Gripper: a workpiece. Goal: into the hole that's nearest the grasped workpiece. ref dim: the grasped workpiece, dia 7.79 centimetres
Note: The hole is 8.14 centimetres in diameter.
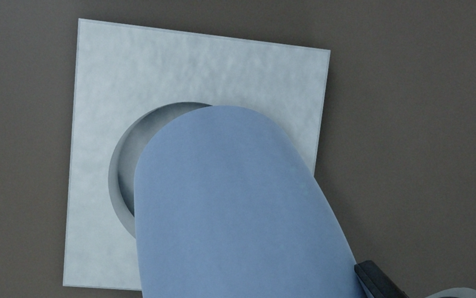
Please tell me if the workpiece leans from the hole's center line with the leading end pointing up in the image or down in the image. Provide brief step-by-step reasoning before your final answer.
Leading end at (218, 182)
50 mm back along its center line: (241, 254)
If it were straight, that would be at (224, 212)
The difference has a component of 46.4 px down in the image
At about 2.72 px/mm, that's 46.4 / 2.72 = 17.1 mm
Its rear end leans asin(17.1 / 50) = 20° that way, so its leading end points up in the image
=> up
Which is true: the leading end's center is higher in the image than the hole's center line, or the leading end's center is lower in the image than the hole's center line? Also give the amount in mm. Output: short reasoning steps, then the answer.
Leading end at (218, 182), hole at (189, 181)
Gap along the axis ≈ 16.3 mm
Pushed straight in, it lands at (217, 175)
Its miss has a component of 6.0 px up in the image
Scale that way ≈ 1.91 px/mm
Offset = 6.0 / 1.91 = 3.1 mm
=> higher, 3.1 mm
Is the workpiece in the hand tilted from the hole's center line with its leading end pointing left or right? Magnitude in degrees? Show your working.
Leading end at (218, 182)
50 mm back along its center line: (241, 254)
If it were straight, that would be at (224, 212)
The difference has a component of 18.3 px right
At about 2.81 px/mm, that's 18.3 / 2.81 = 6.5 mm
Its rear end leans asin(6.5 / 50) = 7° that way, so its leading end points left
=> left, 7°
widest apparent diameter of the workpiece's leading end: 166 px
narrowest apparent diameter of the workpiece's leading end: 138 px
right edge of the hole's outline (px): (267, 180)
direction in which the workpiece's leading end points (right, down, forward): [-0.21, -0.45, 0.87]
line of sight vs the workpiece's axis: 34°
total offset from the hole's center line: 14.8 mm
